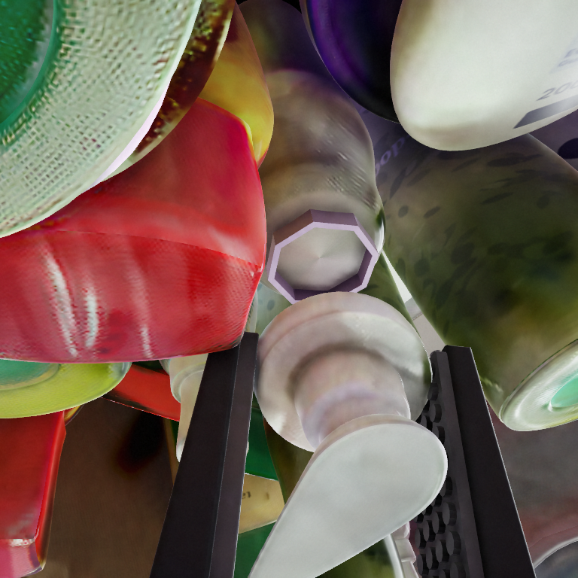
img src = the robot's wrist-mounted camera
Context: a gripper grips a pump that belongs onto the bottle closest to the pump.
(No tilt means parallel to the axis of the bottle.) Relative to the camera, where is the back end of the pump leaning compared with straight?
Toward the camera
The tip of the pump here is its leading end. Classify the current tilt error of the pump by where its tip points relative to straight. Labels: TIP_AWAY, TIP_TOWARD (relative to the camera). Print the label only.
TIP_AWAY
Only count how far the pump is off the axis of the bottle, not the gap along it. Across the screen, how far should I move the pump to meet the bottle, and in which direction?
2.3 mm to the right
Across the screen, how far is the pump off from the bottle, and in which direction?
2.3 mm to the left
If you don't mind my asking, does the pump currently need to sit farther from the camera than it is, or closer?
farther
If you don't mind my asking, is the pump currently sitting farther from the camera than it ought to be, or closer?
closer
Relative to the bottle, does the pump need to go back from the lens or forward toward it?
Back from the lens, 3.5 mm.
